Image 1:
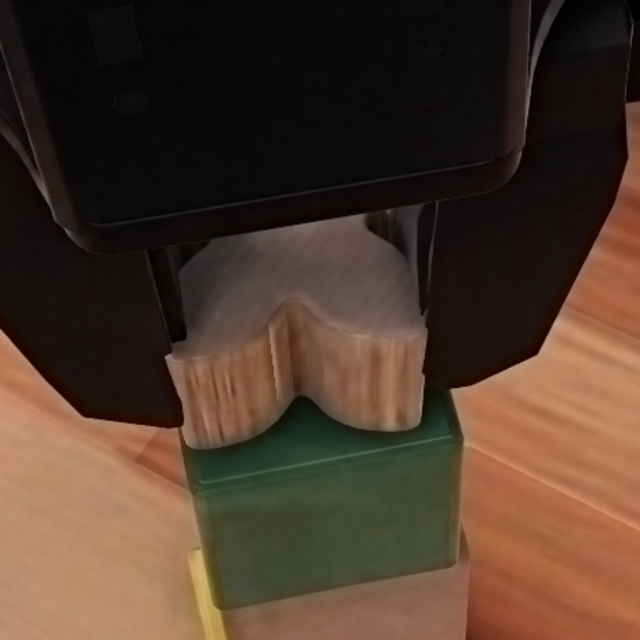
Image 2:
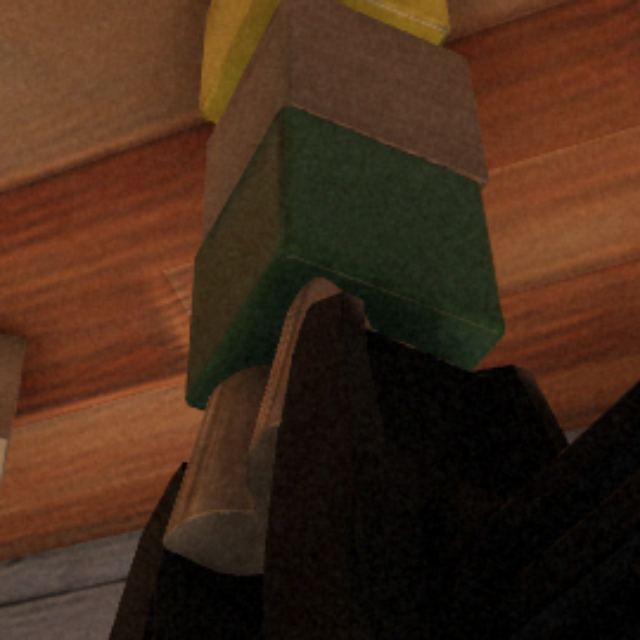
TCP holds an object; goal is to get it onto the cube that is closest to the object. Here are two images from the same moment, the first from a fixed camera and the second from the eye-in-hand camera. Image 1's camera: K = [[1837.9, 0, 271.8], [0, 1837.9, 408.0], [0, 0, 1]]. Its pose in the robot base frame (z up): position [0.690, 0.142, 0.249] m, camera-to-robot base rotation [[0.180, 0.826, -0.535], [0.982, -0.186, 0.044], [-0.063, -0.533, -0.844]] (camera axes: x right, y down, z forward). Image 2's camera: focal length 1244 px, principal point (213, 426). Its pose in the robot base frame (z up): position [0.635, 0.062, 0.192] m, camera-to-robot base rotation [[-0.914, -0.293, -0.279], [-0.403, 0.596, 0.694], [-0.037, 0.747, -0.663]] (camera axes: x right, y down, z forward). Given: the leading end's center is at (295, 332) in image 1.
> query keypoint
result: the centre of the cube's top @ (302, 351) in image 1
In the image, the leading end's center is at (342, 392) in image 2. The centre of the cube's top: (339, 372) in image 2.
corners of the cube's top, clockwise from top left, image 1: (147, 267), (405, 220), (467, 441), (189, 494)
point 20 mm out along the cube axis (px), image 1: (291, 234)
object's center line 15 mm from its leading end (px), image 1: (290, 271)
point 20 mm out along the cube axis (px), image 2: (345, 505)
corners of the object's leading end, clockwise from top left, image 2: (315, 270), (492, 383), (365, 497), (203, 400)
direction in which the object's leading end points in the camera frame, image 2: [0.21, -0.66, 0.72]
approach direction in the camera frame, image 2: [0.04, -0.75, 0.66]
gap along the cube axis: 3.6 mm
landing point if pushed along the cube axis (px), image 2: (341, 369)
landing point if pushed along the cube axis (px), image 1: (297, 352)
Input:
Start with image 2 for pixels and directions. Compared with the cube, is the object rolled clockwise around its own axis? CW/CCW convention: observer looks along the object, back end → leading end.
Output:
yes
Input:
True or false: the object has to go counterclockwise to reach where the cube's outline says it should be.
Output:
True.
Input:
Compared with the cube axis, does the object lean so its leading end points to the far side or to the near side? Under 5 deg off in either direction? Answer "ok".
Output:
far side
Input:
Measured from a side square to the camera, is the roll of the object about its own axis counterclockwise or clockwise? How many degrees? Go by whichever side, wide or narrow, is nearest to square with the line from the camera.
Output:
clockwise, 25.9 deg
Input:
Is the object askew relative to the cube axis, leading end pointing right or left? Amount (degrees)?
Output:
right, 9.3 deg
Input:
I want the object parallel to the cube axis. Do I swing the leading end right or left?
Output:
left
